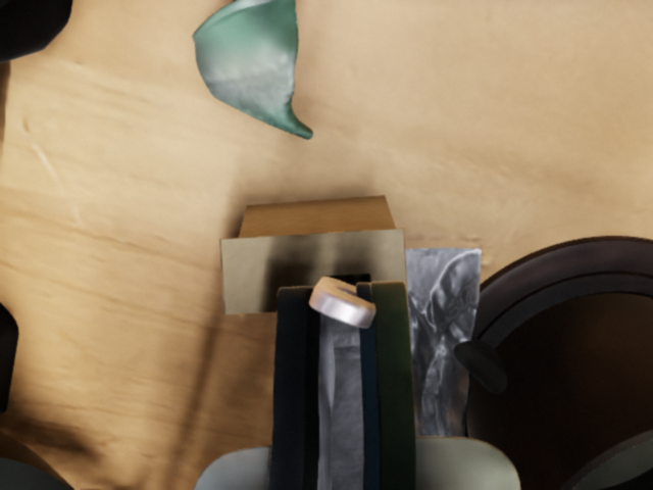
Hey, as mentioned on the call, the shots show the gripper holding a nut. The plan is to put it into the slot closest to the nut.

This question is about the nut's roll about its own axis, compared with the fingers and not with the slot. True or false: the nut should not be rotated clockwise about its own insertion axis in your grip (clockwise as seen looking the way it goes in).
True
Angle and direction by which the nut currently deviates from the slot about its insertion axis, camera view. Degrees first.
25° clockwise
